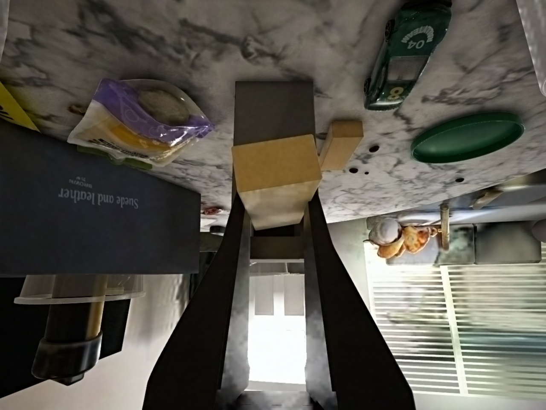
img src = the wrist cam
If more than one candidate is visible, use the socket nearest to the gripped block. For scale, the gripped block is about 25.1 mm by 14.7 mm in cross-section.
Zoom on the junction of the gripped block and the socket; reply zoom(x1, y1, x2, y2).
zoom(220, 140, 340, 260)
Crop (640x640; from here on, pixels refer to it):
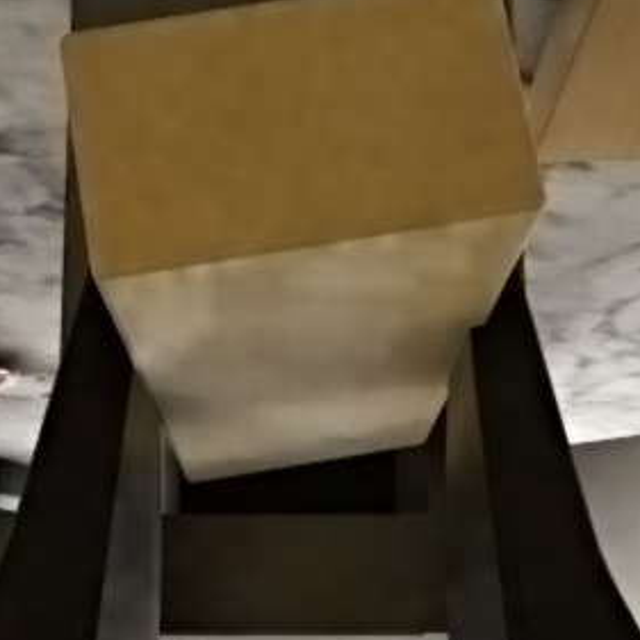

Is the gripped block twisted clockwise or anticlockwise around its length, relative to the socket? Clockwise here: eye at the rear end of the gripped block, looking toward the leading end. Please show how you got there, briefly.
Across its leading end, its midline runs from (176, 415) to (413, 376)
Matched to the socket, that would run from (175, 396) to (415, 395)
So it's rolled about 9° anticlockwise
Final answer: Anticlockwise

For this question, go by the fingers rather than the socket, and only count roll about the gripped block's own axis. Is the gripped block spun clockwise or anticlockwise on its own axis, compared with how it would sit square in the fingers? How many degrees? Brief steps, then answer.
Across its leading end, its midline runs from (176, 415) to (413, 376)
Square in the fingers, that would run from (175, 395) to (415, 396)
So it's rolled about 10° anticlockwise
Final answer: Anticlockwise, 10°

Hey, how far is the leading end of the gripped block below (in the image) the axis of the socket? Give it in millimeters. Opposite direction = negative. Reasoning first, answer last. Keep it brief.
Leading end at (295, 395), socket at (293, 429)
Gap along the axis ≈ 2.7 mm
Pushed straight in, it lands at (294, 401)
Its miss has a component of 28.5 px toward the top of the picture
Scale that way ≈ 9.25 px/mm
Offset = 28.5 / 9.25 = 3.1 mm
Final answer: -3.1

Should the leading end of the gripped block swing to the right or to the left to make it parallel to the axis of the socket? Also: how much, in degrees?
Left, 1°

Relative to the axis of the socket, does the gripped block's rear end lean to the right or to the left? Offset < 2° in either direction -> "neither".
neither

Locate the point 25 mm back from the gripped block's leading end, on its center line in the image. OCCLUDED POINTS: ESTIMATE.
(296, 337)

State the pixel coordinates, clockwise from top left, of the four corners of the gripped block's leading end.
(166, 348), (400, 309), (426, 444), (187, 484)

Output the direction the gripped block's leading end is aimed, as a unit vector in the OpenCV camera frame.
[0.01, 0.24, 0.97]

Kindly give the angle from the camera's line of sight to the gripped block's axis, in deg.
12°

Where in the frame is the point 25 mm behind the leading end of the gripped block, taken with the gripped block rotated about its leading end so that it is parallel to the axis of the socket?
(301, 336)
